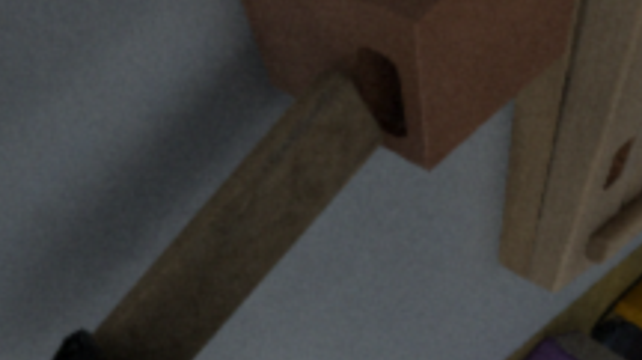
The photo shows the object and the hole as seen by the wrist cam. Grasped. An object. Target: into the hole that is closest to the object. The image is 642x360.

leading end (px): (354, 105)
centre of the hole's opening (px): (382, 95)
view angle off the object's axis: 63.8 degrees
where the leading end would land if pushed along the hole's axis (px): (357, 101)
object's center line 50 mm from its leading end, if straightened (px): (200, 243)

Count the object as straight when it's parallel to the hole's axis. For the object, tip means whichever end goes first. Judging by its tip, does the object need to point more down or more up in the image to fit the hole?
down

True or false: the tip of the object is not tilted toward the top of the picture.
False

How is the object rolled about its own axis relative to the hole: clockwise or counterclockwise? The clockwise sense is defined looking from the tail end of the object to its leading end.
counterclockwise

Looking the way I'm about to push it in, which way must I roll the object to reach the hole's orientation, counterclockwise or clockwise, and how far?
Clockwise, 19.9°.

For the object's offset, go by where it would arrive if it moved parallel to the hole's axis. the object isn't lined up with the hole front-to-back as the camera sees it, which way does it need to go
forward, toward the camera

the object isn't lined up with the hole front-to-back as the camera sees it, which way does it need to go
forward, toward the camera

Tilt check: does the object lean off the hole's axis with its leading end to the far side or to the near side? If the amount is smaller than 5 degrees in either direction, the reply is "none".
none

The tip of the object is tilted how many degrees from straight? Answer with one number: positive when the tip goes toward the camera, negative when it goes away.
-2.3°

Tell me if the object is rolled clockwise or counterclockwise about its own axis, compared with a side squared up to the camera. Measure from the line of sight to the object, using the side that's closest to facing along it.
clockwise
